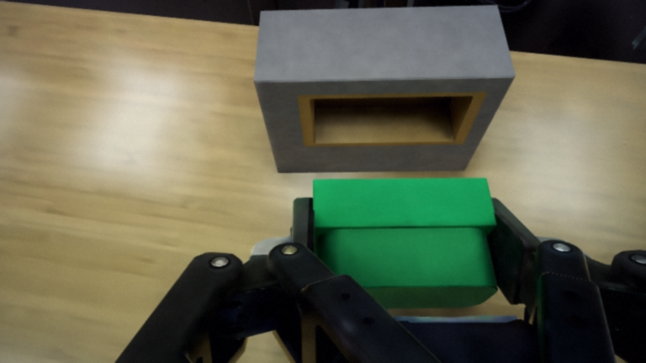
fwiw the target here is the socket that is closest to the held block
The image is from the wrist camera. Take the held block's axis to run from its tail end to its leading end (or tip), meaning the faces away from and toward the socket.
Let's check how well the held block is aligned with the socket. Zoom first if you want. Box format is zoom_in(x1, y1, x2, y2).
zoom_in(190, 50, 500, 360)
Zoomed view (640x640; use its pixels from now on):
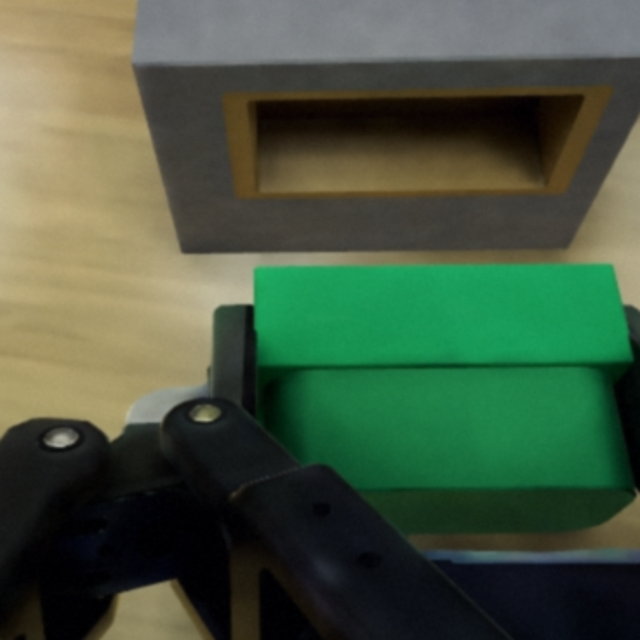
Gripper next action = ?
Tilt the held block's tail end 2° farther from the camera, pivoting on its leading end. Turn it 3° counterclockwise, as seen from its tail end. Then push it straight in.
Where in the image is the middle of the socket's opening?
(407, 147)
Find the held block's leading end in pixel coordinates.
(421, 306)
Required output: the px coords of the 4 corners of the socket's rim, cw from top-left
(246, 100), (586, 94), (545, 188), (255, 192)
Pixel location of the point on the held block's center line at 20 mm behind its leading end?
(432, 406)
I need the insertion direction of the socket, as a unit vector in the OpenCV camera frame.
[0.00, -0.89, 0.46]
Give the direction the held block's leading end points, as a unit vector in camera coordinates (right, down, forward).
[-0.02, -0.86, 0.50]
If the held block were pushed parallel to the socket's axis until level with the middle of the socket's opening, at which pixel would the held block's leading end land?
(408, 147)
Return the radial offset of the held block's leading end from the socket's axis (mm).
0.3
